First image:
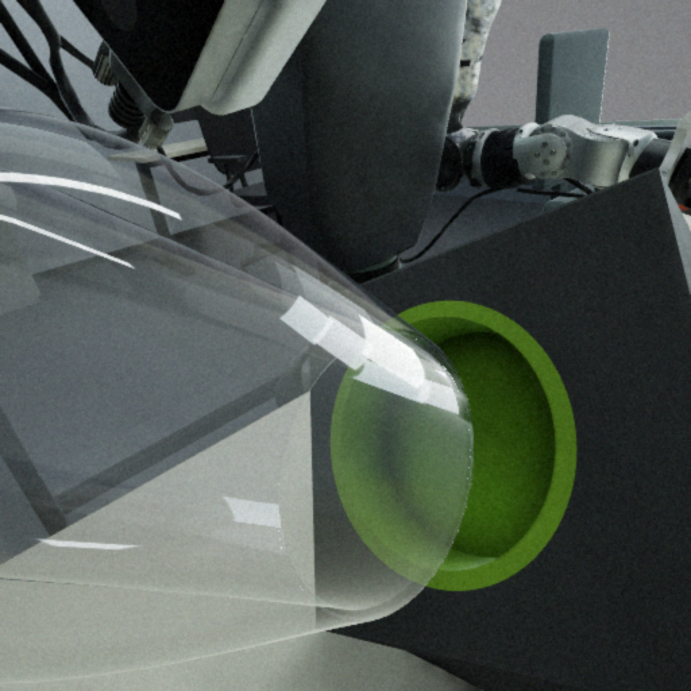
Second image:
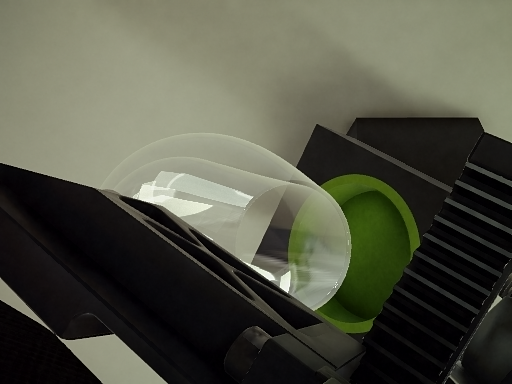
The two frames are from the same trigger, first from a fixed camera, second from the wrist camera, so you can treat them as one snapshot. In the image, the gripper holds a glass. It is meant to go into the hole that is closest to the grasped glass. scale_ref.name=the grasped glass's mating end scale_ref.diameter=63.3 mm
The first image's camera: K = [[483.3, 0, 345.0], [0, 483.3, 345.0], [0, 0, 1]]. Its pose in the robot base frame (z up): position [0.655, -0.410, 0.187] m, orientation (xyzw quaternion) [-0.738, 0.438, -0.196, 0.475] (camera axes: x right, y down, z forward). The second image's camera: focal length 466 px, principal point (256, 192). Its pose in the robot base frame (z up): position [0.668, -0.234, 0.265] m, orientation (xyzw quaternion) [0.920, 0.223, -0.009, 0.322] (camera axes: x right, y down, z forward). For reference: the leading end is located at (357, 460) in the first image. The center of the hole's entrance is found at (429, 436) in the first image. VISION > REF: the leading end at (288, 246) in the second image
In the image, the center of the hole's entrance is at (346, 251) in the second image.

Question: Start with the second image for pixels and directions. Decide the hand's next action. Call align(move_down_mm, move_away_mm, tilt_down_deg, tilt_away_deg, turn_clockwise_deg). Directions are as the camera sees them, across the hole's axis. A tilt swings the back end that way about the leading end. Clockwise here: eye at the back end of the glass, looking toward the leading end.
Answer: align(-0.3, -7.0, 0, 13, 0)
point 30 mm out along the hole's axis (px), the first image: (352, 432)
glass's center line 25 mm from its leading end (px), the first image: (252, 433)
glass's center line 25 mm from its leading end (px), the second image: (256, 242)
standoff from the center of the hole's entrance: 32.7 mm
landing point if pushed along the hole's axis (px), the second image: (334, 251)
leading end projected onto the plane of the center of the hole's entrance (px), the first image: (443, 459)
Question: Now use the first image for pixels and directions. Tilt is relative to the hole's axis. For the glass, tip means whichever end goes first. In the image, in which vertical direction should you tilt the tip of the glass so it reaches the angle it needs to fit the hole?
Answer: Up
